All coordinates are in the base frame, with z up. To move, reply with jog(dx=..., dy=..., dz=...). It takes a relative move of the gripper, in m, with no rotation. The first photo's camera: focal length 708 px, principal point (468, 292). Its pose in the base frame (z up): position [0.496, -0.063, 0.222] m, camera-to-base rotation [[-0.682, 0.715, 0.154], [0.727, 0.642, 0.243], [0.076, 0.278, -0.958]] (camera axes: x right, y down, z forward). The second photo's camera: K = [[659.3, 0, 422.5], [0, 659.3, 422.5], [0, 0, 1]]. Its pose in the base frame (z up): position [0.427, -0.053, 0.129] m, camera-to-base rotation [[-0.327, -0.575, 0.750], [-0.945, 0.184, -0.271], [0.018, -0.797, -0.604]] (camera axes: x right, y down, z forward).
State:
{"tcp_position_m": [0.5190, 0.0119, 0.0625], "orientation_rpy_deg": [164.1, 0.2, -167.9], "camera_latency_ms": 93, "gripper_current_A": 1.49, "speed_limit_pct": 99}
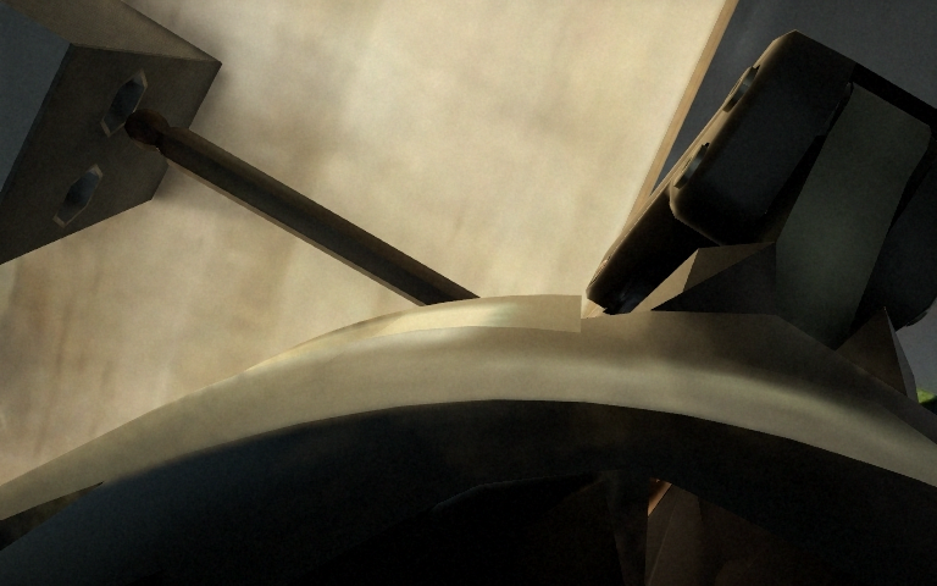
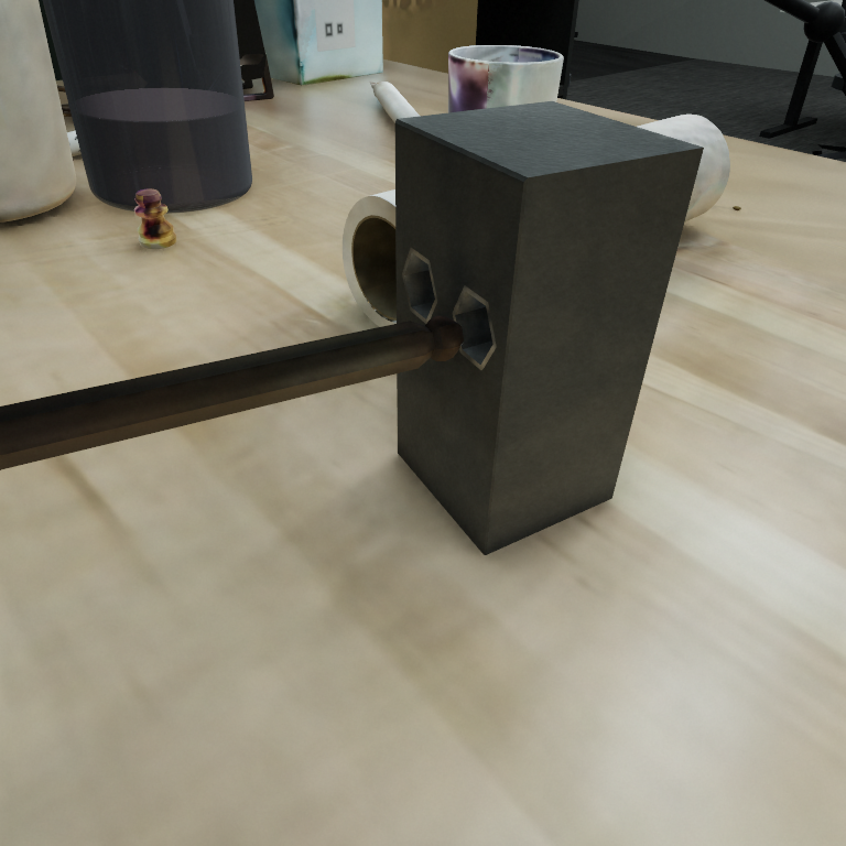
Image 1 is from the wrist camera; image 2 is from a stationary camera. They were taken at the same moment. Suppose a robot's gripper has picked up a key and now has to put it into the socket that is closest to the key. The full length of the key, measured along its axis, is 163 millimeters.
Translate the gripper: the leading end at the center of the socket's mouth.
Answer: jog(dx=-0.0027, dy=-0.0026, dz=0.0026)
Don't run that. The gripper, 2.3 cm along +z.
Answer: jog(dx=0.0000, dy=0.0000, dz=0.0230)
